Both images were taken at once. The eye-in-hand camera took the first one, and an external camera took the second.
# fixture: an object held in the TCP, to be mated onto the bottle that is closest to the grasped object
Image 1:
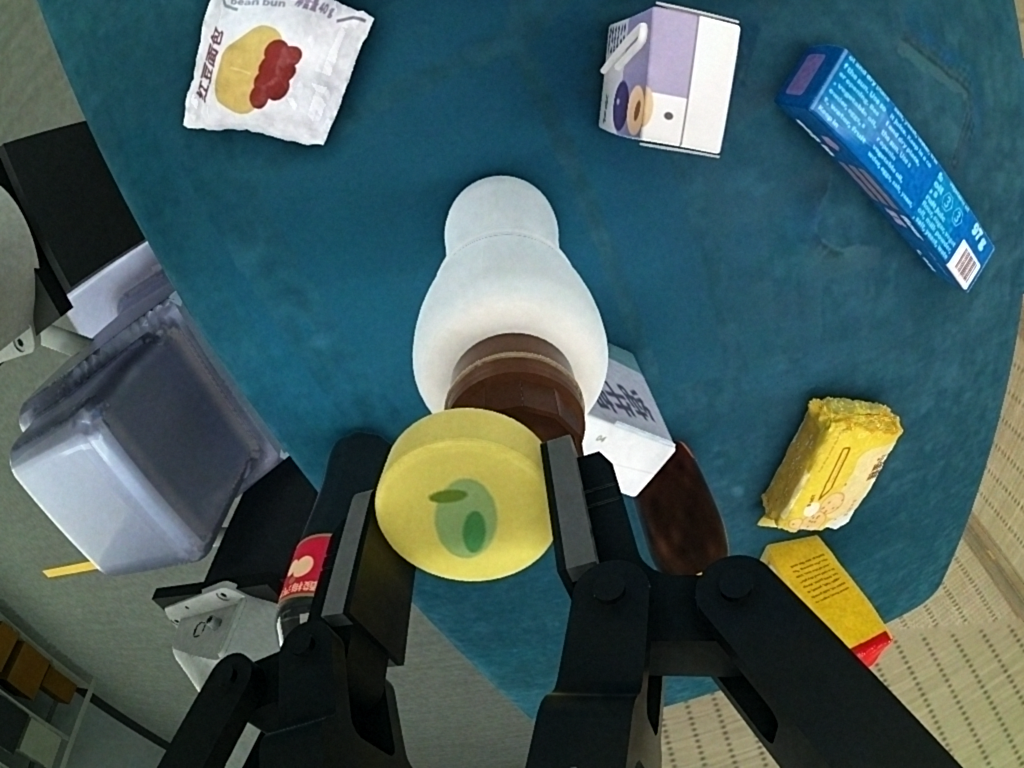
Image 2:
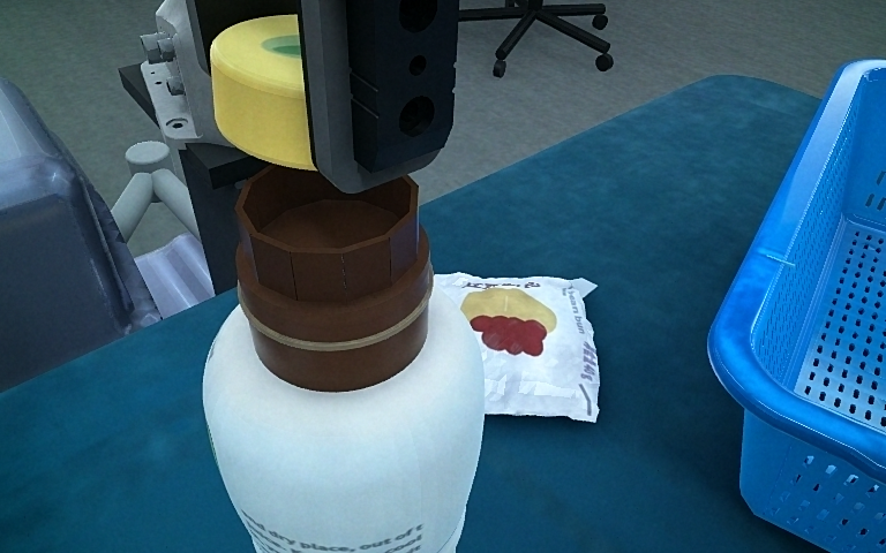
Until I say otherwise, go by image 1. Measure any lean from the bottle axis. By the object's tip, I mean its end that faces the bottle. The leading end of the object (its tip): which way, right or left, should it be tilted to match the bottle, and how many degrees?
Left, 3°
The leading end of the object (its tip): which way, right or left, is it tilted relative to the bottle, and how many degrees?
Right, 3°
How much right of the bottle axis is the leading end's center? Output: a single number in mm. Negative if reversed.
-11.6
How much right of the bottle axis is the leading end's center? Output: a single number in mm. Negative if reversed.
-11.6
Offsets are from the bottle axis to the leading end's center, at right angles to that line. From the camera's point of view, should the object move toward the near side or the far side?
Toward the far side.
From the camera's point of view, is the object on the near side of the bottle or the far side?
The near side.
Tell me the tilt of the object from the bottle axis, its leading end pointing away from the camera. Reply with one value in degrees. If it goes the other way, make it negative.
6
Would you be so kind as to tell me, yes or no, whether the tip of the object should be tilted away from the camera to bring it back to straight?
No
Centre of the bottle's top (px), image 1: [517, 461]
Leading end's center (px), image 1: [470, 480]
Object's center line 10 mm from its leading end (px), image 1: [467, 506]
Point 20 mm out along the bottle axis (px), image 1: [521, 519]
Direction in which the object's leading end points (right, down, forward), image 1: [0.01, -0.44, 0.90]
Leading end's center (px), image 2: [324, 123]
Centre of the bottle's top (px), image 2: [329, 196]
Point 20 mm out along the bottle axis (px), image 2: [319, 99]
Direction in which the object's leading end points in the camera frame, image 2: [-0.12, 0.80, 0.59]
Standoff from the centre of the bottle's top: 8.9 mm
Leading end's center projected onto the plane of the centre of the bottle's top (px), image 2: [328, 163]
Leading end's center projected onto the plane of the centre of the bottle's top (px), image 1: [471, 455]
